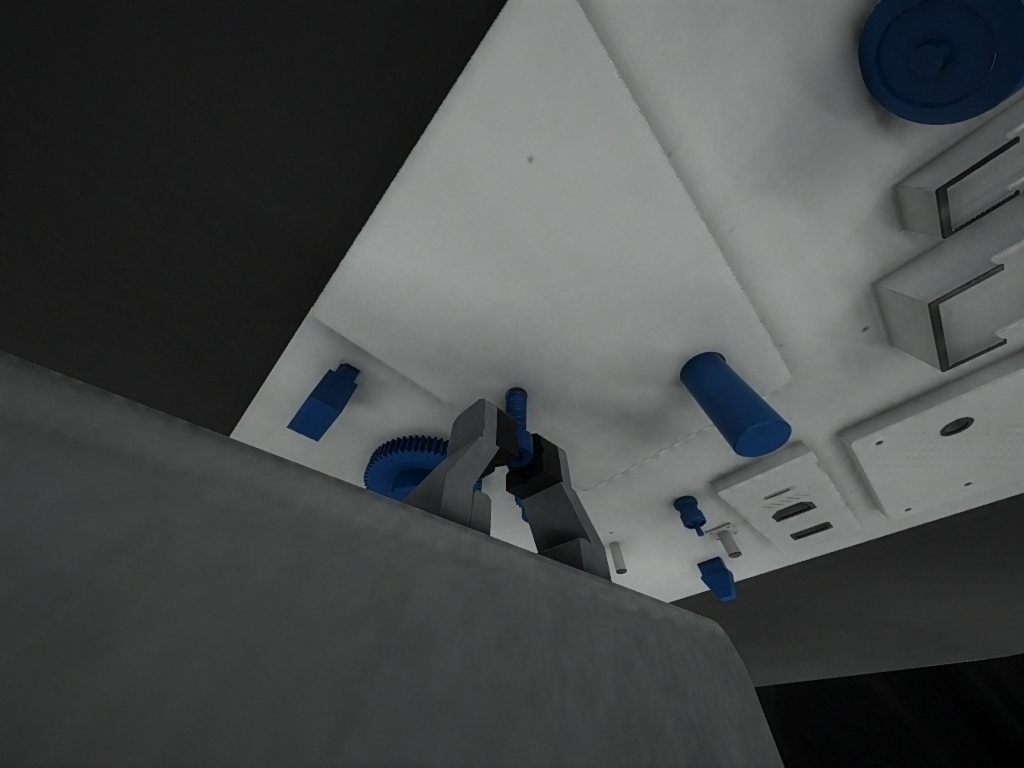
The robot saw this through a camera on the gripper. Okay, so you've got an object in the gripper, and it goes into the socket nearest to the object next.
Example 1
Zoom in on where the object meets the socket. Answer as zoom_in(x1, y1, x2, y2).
zoom_in(460, 350, 560, 450)
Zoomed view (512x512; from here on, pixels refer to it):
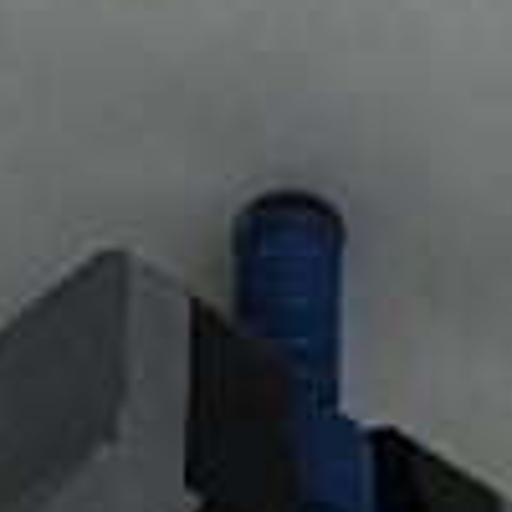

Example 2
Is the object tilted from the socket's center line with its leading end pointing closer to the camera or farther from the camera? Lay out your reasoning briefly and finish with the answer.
Leading end at (290, 244)
10 mm back along its center line: (286, 340)
If it were straight, that would be at (294, 331)
The difference has a component of 9.1 px farther from the camera
At about 9.84 px/mm, that's 9.1 / 9.84 = 0.9 mm
Its back end leans asin(0.9 / 10) = 5° that way, so its leading end points closer to the camera
Answer: Closer

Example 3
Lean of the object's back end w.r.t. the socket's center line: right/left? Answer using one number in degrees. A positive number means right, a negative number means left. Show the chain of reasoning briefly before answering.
Leading end at (290, 244)
10 mm back along its center line: (286, 340)
If it were straight, that would be at (294, 331)
The difference has a component of 8.8 px left
At about 13.45 px/mm, that's 8.8 / 13.45 = 0.7 mm
Its back end leans asin(0.7 / 10) = 4° that way, so its leading end points right
Answer: -4

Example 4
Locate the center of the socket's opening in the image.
(287, 237)

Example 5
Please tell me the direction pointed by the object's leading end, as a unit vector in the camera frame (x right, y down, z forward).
[0.04, -0.68, 0.73]

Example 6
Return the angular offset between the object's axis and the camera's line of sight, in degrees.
45°

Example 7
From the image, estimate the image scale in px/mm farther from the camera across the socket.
9.7

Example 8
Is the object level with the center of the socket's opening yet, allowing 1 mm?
Yes

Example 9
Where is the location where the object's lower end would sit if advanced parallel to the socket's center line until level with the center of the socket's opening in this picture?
(289, 237)
